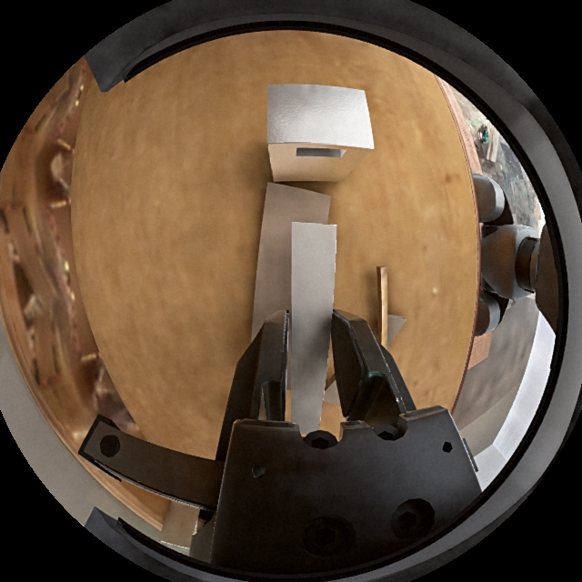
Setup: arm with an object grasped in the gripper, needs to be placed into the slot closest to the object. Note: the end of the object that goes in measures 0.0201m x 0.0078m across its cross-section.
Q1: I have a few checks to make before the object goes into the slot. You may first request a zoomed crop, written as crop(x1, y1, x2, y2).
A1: crop(160, 30, 500, 370)
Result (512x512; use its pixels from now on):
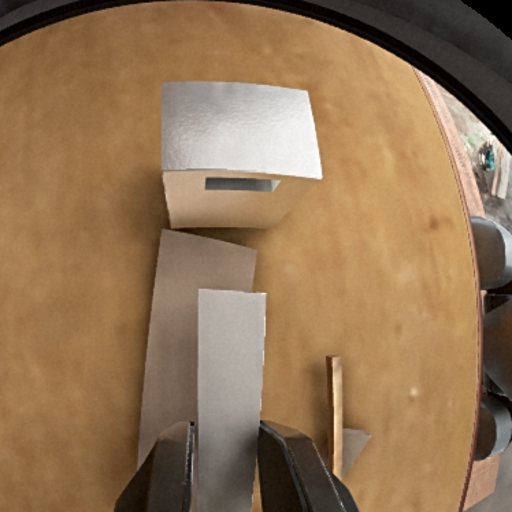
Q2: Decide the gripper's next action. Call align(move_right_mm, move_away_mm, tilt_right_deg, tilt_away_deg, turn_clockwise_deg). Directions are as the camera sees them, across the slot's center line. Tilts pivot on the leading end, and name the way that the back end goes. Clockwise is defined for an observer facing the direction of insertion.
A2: align(4.2, -2.6, 3, -1, 11)
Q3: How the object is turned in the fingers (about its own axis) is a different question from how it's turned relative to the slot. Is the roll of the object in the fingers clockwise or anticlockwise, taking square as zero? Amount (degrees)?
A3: 8° anticlockwise
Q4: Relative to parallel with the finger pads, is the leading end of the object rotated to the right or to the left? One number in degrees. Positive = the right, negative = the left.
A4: 1
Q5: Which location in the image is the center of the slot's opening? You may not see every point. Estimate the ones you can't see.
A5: (241, 184)
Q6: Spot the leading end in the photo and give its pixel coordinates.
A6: (232, 290)
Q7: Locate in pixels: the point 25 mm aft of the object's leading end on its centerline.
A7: (229, 371)
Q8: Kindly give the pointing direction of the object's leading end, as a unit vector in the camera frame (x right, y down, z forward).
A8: [0.02, -0.97, -0.23]
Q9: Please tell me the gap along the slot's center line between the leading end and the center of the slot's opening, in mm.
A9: 34.0
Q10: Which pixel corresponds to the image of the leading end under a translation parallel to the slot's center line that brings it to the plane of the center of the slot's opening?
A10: (228, 188)
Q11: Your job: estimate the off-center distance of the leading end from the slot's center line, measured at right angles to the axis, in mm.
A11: 4.9
